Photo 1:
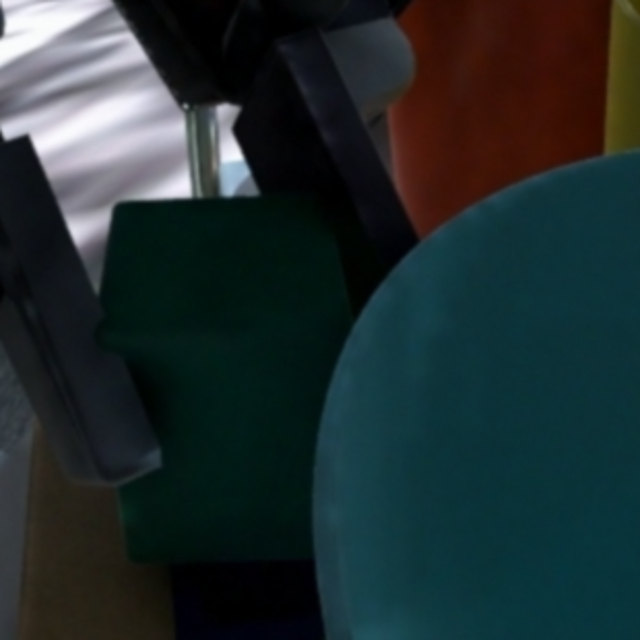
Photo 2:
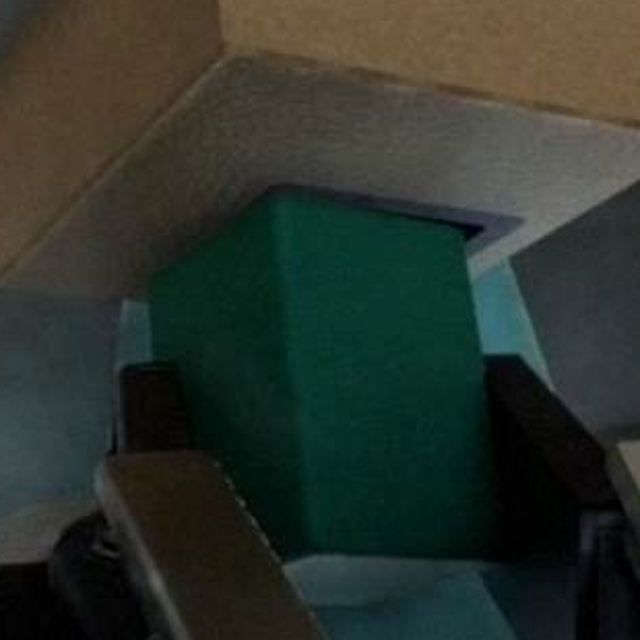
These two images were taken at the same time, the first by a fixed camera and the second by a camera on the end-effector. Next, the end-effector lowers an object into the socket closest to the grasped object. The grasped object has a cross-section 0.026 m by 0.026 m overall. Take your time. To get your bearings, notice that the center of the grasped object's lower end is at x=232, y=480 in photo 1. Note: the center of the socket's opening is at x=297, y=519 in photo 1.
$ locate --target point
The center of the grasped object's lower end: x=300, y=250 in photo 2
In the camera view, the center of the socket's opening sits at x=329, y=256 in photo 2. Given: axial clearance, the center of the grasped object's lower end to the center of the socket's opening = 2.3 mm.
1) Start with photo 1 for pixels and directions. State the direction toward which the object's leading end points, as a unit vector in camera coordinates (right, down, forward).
[0.05, 0.84, 0.54]

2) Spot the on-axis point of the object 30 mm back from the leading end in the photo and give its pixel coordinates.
x=222, y=297

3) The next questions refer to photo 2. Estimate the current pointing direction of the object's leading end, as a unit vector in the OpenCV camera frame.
[-0.07, -0.90, 0.42]

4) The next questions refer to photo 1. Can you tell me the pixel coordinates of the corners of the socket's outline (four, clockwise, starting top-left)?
x=184, y=454, x=373, y=431, x=432, y=597, x=203, y=627

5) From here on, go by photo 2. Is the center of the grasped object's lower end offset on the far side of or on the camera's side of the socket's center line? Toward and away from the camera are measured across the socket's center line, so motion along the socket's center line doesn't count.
camera's side

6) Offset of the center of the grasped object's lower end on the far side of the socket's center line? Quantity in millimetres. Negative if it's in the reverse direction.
-8.8

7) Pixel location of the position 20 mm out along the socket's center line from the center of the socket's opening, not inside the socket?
x=350, y=424

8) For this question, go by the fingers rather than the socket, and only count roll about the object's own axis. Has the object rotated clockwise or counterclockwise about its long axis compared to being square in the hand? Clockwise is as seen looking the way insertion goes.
clockwise

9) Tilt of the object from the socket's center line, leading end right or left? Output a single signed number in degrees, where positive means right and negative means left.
-0.3

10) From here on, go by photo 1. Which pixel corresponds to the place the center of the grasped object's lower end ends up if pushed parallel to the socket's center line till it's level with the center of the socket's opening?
x=232, y=492

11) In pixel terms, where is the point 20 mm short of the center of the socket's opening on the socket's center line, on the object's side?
x=295, y=403

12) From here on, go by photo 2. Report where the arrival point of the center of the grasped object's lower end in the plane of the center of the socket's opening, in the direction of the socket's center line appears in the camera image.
x=298, y=231

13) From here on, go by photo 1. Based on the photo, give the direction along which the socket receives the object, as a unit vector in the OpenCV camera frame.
[0.06, 0.84, 0.54]

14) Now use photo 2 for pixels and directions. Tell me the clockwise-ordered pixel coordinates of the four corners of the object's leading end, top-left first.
x=140, y=274, x=273, y=187, x=467, y=225, x=323, y=302

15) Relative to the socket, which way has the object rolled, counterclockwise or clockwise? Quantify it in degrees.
clockwise, 5.9 deg

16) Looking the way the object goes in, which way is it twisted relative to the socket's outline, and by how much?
Clockwise, 5.9°

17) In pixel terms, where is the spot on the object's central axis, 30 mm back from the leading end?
x=332, y=522

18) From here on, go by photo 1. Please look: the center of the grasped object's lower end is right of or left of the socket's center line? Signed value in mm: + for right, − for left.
-8.2
